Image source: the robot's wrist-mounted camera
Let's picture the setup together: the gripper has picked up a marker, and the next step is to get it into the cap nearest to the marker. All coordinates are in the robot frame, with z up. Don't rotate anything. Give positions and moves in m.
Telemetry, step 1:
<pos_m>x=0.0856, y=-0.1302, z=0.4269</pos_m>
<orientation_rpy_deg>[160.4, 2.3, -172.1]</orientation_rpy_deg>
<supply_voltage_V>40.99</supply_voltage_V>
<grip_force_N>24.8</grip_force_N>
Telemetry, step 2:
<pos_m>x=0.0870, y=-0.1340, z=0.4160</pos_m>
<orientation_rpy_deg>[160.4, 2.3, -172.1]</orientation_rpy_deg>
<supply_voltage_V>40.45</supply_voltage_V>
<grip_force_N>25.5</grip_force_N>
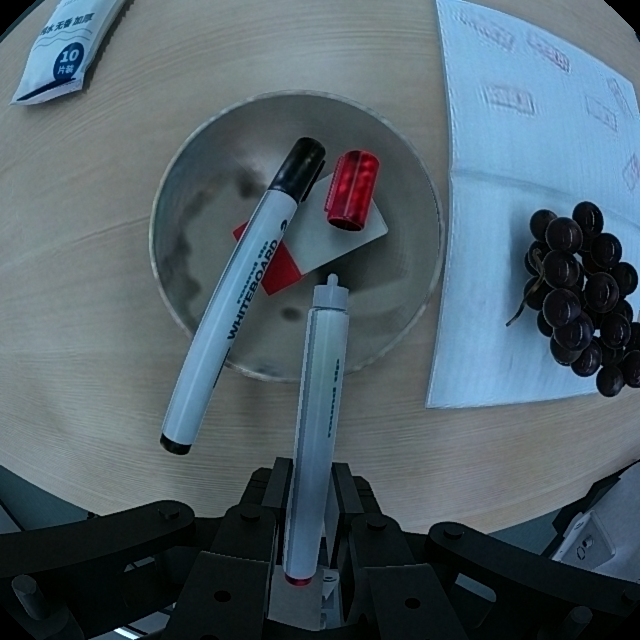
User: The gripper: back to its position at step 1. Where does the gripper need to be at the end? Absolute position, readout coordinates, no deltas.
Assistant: x=0.0856, y=-0.1302, z=0.4269
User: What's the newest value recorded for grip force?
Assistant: 25.5 N
